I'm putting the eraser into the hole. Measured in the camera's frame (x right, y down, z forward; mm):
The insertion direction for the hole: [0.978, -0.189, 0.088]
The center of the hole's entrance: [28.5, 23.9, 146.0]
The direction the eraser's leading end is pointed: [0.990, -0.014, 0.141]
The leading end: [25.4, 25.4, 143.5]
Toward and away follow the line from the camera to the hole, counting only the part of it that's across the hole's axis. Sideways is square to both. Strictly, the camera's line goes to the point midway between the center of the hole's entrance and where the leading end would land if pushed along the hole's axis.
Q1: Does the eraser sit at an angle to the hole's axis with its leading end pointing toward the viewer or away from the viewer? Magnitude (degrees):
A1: 5° away

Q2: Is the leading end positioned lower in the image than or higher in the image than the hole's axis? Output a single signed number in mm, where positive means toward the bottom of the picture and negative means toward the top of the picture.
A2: 1.3

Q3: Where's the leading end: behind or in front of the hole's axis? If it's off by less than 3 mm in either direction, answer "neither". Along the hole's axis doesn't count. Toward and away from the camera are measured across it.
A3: neither

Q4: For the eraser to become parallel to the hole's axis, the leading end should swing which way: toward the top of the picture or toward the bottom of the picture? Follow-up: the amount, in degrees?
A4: 9° up
